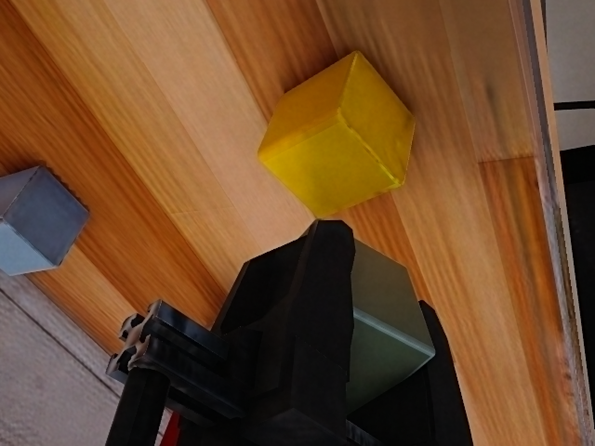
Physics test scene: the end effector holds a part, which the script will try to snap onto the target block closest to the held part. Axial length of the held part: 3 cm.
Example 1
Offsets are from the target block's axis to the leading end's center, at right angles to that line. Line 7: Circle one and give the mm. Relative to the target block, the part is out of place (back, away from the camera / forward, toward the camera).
Back, away from the camera, 12.0 mm
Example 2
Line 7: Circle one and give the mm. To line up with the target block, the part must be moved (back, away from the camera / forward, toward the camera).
Forward, toward the camera, 12.0 mm
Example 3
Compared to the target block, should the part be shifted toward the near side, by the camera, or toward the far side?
Toward the near side, 12.0 mm.
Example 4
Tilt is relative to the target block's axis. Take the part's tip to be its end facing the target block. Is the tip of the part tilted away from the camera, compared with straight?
Yes
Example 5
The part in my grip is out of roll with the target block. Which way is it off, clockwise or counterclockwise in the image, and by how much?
Counterclockwise, by 13°.
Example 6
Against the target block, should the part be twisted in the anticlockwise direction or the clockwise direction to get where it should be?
clockwise
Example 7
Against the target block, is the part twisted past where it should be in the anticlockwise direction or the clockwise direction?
anticlockwise
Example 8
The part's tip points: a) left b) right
a
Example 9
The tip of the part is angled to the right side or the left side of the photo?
It is angled to the left side.
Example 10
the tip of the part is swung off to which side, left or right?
left
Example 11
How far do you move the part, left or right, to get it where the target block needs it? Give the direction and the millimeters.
7.4 mm left
